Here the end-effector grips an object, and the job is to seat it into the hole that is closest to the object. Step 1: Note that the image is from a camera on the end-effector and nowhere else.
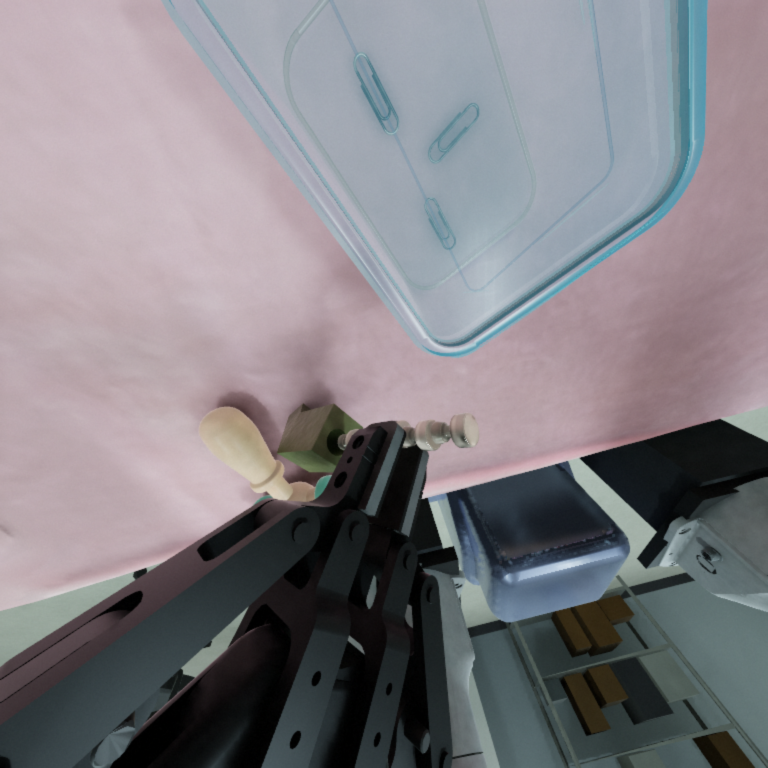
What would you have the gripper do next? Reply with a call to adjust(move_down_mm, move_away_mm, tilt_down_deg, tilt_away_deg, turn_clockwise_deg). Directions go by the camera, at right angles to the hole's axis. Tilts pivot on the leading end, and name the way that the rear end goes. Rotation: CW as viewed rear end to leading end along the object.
adjust(-0.4, -1.8, -1, 4, 0)
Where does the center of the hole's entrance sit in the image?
[337, 442]
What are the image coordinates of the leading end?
[342, 442]
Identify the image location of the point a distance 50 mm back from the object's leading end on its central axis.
[407, 436]
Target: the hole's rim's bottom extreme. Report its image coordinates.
[338, 455]
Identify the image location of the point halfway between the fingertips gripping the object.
[392, 451]
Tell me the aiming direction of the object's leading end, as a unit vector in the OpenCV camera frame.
[-0.70, 0.21, 0.68]
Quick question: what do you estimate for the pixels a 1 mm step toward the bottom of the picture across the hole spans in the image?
1.7
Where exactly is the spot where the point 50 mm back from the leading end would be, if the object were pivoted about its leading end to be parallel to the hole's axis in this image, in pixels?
[411, 434]
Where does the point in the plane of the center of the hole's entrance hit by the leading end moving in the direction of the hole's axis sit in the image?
[340, 442]
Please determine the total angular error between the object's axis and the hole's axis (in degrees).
4°
